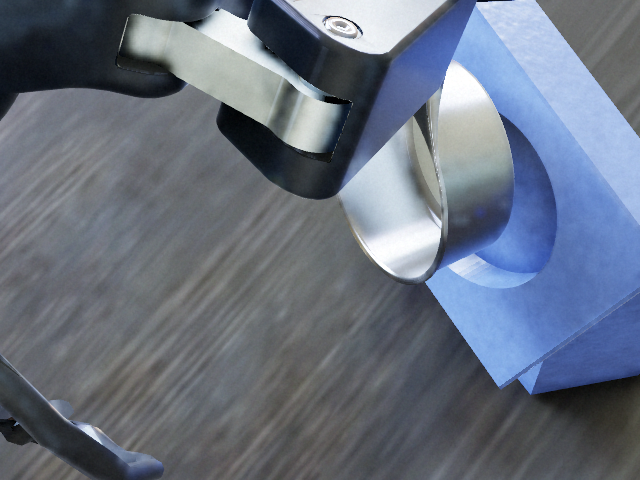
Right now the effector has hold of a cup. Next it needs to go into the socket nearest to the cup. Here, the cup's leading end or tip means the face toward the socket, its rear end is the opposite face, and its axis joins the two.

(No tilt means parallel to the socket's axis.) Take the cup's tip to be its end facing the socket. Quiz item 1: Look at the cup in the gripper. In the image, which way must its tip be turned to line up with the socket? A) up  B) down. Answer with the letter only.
A

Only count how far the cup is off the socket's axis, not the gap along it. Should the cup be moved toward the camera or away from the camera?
away from the camera

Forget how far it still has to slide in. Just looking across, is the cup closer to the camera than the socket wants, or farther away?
closer

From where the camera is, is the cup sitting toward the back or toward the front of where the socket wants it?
front

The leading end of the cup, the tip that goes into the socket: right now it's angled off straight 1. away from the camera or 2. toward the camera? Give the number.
2

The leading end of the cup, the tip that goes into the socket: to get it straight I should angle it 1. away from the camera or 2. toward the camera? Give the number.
1

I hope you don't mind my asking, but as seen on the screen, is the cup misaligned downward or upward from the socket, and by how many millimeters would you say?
Upward, 12.7 mm

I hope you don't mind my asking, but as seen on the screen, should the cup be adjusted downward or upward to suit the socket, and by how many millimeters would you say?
Downward, 12.7 mm

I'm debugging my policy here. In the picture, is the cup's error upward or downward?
Upward
